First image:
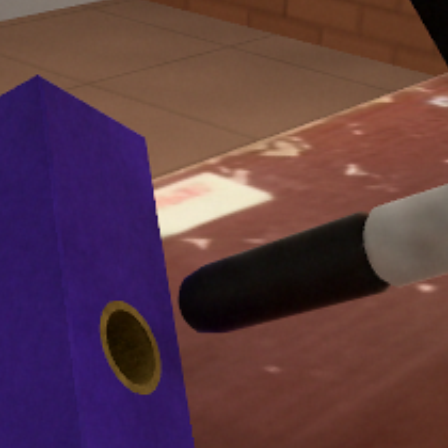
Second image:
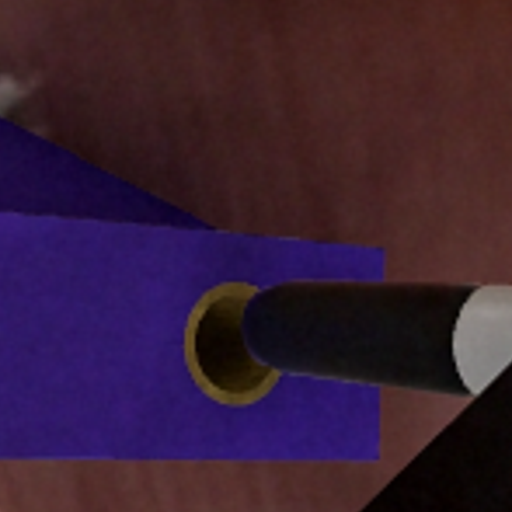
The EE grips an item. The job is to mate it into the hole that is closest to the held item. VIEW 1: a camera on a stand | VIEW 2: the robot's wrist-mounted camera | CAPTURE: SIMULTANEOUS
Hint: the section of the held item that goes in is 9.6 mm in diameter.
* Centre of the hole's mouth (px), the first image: (131, 347)
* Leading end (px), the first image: (191, 305)
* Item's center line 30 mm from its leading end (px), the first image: (394, 245)
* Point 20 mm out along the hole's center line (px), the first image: (258, 294)
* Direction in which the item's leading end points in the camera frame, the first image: [-0.78, 0.27, 0.56]
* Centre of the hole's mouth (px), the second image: (236, 343)
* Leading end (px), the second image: (264, 325)
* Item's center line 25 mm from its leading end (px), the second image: (454, 338)
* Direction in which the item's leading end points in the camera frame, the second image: [-0.62, -0.11, 0.78]
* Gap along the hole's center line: 9.2 mm
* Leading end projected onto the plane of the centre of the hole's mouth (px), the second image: (214, 327)
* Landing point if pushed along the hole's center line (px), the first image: (135, 329)

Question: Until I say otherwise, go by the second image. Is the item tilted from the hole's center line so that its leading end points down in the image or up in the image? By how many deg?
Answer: Up, 4°

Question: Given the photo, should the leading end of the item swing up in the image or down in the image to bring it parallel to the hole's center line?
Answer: Down

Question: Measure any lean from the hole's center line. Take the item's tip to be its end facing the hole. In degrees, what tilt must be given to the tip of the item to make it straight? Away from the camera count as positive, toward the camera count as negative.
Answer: +7°

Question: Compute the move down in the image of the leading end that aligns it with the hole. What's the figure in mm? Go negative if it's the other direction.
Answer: 1.8

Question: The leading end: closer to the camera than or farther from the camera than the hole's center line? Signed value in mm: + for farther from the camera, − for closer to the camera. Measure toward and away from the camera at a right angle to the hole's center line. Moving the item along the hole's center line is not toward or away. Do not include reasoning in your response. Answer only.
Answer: -2.8

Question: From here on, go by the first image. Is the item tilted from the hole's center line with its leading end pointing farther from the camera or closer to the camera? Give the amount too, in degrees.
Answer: Farther, 6°

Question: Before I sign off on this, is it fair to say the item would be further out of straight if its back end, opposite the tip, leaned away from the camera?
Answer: No

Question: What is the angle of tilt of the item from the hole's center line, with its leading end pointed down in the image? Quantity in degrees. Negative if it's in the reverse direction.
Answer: -5

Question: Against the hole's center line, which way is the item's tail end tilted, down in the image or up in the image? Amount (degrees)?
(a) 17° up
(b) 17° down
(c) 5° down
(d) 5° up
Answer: c
